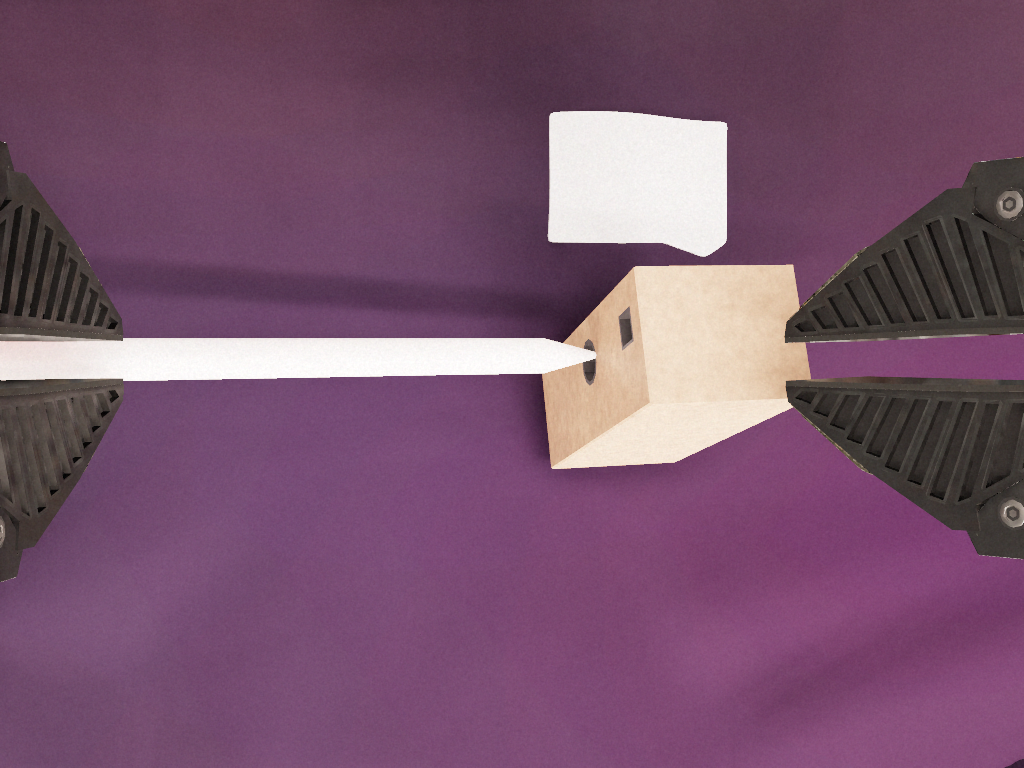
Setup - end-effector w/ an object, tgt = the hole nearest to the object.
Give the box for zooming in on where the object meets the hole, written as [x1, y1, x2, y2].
[480, 290, 640, 450]
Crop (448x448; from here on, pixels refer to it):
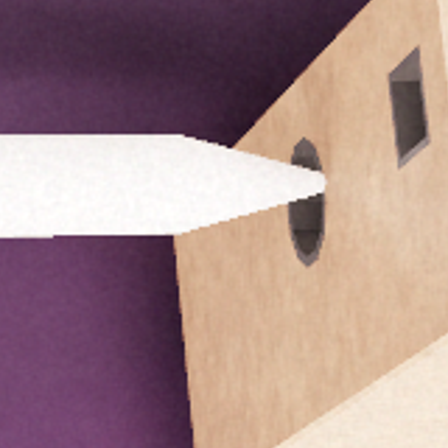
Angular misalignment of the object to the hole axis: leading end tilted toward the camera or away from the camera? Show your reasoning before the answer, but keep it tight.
If it were straight, the object would be seen about 72° from end-on
It's seen about 58° from end-on
Its back end leans 72 - 58 = 14° toward the camera, so its leading end points away from the camera
Answer: Away
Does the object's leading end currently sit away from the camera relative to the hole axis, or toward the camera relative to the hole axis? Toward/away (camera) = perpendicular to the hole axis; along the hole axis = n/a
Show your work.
Leading end at (324, 182), hole at (305, 202)
Gap along the axis ≈ 0.3 mm
Pushed straight in, it lands at (326, 182)
Its miss has a component of 21.6 px toward the camera
Scale that way ≈ 3.34 px/mm
Offset = 21.6 / 3.34 = 6.5 mm
Answer: Toward
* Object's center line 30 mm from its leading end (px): (25, 185)
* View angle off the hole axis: 73°
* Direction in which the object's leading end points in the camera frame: [0.89, -0.02, 0.46]
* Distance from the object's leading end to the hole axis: 6.7 mm
